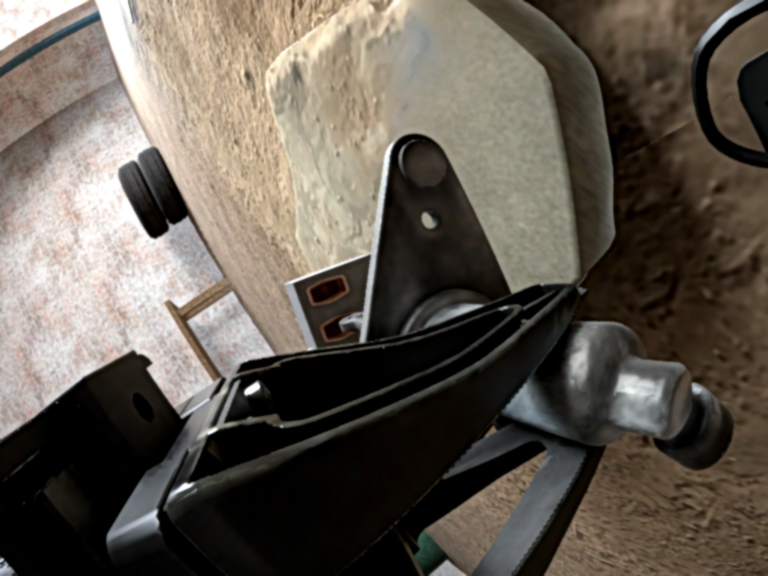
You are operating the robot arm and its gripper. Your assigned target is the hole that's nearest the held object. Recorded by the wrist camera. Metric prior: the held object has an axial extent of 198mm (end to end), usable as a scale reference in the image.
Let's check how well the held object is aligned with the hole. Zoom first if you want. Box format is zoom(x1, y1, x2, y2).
zoom(290, 250, 410, 370)
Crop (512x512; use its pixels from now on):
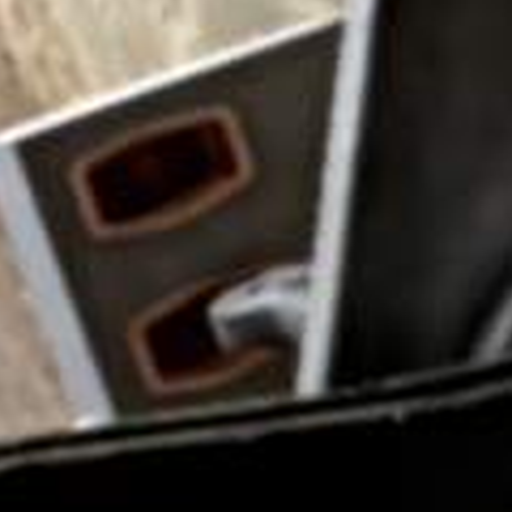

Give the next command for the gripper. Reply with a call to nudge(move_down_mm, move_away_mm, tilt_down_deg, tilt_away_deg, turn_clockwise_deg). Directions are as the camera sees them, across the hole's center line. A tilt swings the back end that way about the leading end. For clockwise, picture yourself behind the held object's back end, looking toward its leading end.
nudge(5.0, 2.9, -1, 3, 0)
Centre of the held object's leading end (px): [259, 300]
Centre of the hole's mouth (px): [220, 328]
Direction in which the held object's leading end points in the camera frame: [-0.38, 0.03, 0.92]
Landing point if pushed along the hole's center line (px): [207, 293]
